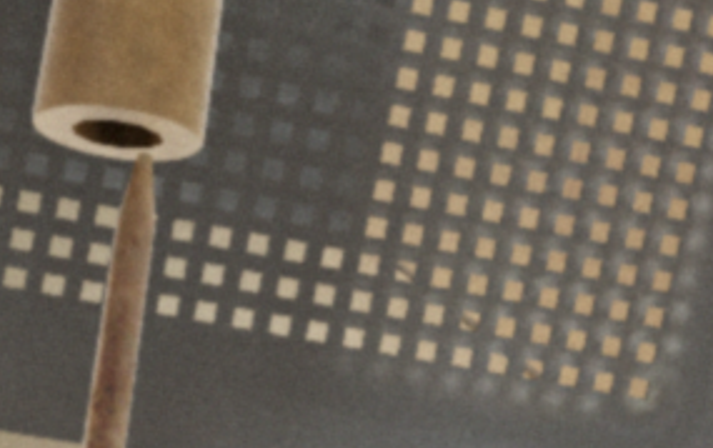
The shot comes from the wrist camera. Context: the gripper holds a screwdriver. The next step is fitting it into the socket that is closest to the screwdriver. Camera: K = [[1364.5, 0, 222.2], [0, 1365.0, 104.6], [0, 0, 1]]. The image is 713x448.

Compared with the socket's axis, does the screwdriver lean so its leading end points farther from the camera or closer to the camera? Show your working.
If it were straight, the screwdriver would be seen about 74° from end-on
It's seen about 66° from end-on
Its tail end leans 74 - 66 = 8° closer to the camera, so its leading end points farther from the camera
So: farther
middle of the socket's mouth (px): (117, 134)
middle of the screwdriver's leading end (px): (145, 155)
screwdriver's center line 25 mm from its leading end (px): (112, 378)
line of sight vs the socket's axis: 73°
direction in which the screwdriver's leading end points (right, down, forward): [0.11, -0.89, 0.44]
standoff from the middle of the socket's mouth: 2.1 mm
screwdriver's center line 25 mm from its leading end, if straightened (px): (111, 384)
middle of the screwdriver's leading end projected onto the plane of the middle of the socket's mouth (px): (148, 137)
